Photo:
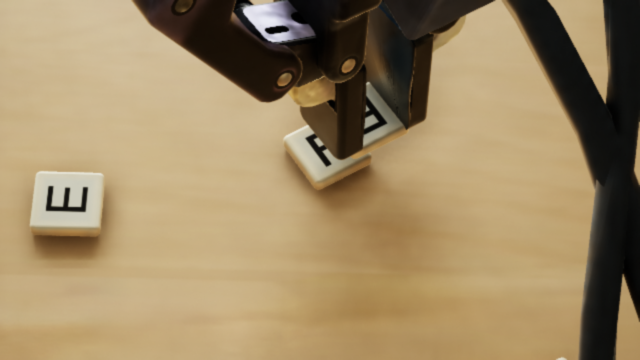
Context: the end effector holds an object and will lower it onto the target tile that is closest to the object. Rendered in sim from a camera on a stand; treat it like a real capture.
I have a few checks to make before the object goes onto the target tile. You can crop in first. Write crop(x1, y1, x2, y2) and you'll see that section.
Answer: crop(200, 60, 460, 320)
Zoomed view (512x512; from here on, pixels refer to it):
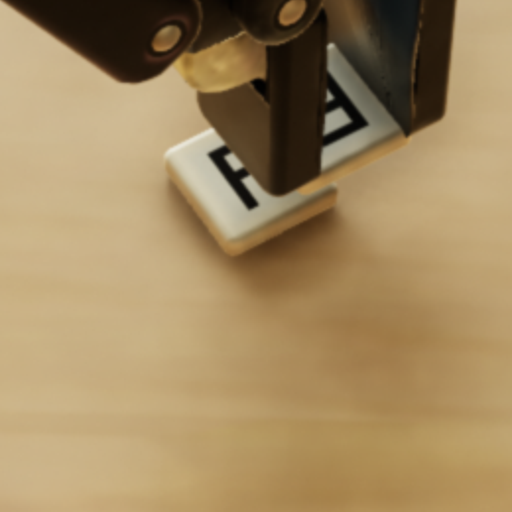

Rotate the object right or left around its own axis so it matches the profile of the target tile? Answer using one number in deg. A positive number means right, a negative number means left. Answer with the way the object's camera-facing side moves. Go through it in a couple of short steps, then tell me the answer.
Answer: Across its bottom, its midline runs from (265,152) to (377,97)
Matched to the target tile, that would run from (265,153) to (377,97)
So it's rolled about 1° left
=> +1

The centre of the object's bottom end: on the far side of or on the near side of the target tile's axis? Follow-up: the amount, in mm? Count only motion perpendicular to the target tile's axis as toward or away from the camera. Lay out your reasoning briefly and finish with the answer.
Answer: Bottom at (321,125), target tile at (251,169)
Gap along the axis ≈ 7.0 mm
Pushed straight on, it lands at (318,152)
Its miss has a component of 24.3 px to the far side
Scale that way ≈ 5.84 px/mm
Offset = 24.3 / 5.84 = 4.2 mm
=> 4.2 mm to the far side
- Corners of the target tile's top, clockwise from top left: (159,150), (271,94), (343,189), (231,247)
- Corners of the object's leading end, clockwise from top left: (230,105), (341,51), (414,145), (301,201)
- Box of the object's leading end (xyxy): [230, 51, 414, 201]
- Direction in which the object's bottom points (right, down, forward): [-0.04, 0.54, 0.84]
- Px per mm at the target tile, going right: 7.0
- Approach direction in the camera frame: [-0.05, 0.53, 0.84]
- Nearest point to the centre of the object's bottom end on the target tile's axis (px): (254,142)
